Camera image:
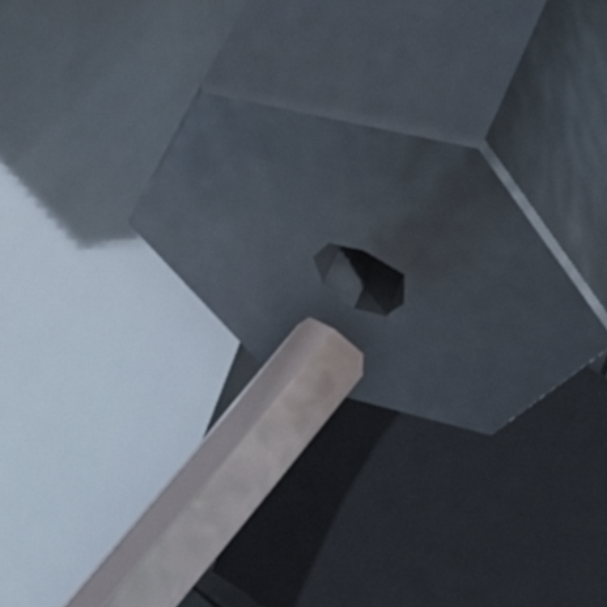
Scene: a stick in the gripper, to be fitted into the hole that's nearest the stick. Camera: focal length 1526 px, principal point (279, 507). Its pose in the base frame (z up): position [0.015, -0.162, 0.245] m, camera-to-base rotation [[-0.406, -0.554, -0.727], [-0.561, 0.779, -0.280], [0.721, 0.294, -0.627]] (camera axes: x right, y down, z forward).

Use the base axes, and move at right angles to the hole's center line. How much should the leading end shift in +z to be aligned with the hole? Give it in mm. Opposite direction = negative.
0
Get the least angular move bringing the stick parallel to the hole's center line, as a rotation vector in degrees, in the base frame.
[12, -1, 5]
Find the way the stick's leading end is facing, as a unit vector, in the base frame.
[-0.10, -1.00, -0.02]
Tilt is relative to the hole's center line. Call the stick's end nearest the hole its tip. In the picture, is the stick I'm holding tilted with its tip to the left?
No
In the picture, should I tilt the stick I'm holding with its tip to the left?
Yes
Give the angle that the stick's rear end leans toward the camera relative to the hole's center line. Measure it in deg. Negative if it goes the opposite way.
-3
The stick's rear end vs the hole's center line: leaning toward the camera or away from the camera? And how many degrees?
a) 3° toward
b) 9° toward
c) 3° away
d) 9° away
c
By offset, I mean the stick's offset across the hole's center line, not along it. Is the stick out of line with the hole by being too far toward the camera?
No
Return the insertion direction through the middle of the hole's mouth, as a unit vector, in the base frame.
[0.00, -0.97, -0.23]
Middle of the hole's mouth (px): (360, 280)
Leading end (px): (331, 349)
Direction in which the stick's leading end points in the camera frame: [0.58, -0.73, 0.36]
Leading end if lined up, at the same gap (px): (331, 343)
